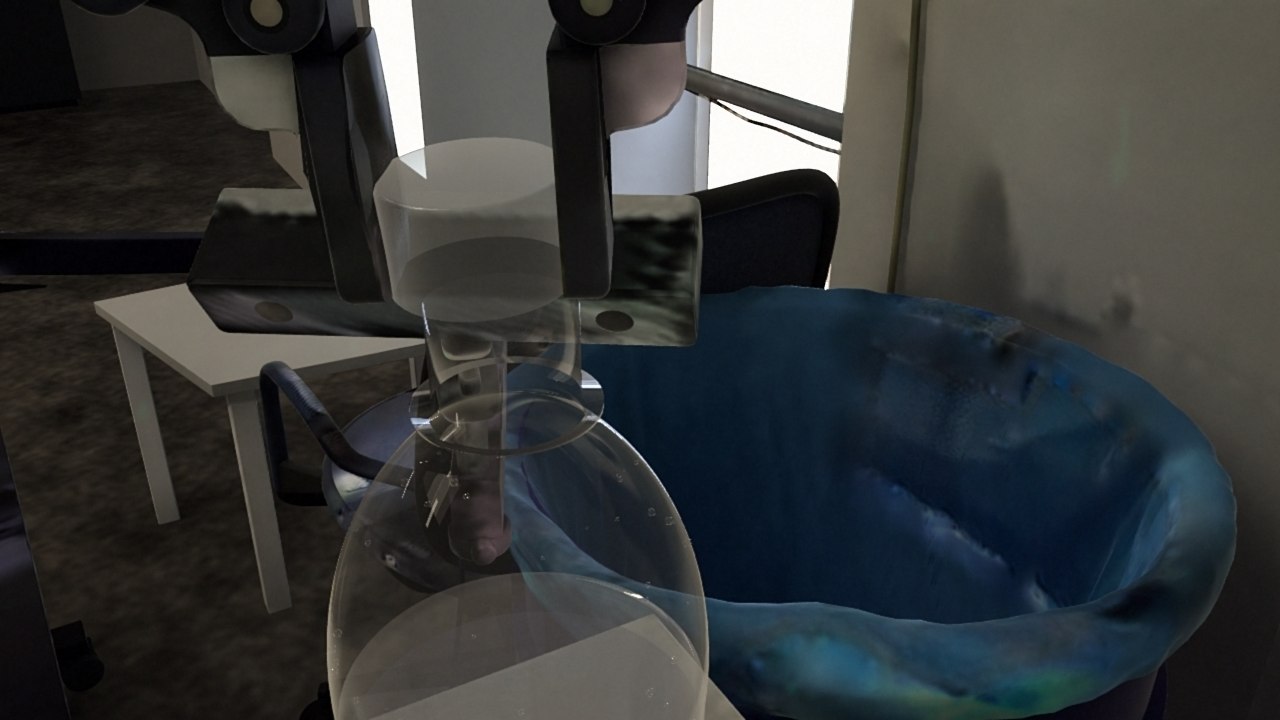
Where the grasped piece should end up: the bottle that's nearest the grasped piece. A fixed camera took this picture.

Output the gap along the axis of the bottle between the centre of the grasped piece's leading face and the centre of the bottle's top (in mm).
23.2 mm
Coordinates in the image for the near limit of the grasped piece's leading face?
[487, 320]
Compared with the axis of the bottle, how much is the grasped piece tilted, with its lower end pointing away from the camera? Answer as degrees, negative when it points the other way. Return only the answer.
5
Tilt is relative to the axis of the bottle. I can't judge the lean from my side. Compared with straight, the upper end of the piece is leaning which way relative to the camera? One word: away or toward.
toward
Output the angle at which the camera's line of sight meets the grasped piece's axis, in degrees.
64°
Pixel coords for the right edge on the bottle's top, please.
[603, 389]
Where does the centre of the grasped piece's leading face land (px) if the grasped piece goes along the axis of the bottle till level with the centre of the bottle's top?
[493, 405]
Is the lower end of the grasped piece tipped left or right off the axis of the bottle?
right
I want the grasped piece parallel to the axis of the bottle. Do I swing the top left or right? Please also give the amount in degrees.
right, 3°
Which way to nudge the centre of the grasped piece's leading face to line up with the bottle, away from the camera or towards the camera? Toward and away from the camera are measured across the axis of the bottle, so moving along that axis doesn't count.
away
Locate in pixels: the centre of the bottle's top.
[507, 396]
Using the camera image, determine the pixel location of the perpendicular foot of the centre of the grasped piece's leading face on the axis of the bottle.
[499, 268]
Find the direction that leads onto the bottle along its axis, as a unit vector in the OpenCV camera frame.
[0.00, 0.90, 0.44]
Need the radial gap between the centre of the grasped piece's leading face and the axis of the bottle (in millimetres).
3.8 mm
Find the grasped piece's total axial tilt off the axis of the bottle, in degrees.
6°
